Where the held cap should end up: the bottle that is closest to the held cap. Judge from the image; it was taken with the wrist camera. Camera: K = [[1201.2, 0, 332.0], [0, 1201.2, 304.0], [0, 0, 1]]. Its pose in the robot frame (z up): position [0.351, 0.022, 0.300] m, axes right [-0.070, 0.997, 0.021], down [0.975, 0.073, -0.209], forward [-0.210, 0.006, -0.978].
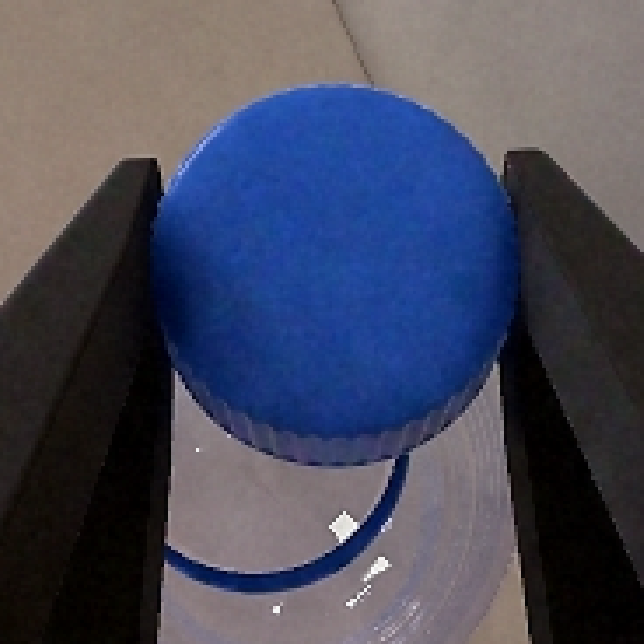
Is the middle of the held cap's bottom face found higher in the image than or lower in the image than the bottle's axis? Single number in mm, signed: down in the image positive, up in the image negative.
-10.4

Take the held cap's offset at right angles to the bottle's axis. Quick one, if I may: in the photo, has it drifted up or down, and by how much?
Up, 10.4 mm

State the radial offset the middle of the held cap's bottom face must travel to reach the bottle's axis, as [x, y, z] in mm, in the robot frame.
[10.9, -6.1, 0.0]

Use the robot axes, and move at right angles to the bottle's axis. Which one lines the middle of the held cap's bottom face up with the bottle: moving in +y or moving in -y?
-y

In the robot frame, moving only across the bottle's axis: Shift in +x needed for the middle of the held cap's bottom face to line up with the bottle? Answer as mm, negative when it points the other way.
+10.9

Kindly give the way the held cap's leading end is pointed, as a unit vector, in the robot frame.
[0.06, 0.02, -1.00]

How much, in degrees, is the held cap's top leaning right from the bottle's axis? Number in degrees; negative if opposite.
-1

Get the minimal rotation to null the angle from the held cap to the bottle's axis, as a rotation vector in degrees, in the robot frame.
[-1, 3, 0]

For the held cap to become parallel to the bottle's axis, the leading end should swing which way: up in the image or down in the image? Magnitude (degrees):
3 deg up
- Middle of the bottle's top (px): (255, 425)
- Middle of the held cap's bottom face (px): (334, 296)
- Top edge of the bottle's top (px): (257, 283)
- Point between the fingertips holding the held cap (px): (332, 205)
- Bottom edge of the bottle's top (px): (253, 574)
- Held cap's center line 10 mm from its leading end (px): (335, 261)
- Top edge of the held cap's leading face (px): (333, 136)
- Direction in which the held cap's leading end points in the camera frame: [-0.01, 0.27, 0.96]
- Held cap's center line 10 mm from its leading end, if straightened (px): (336, 268)
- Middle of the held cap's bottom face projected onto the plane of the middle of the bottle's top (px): (332, 310)
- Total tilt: 3 deg
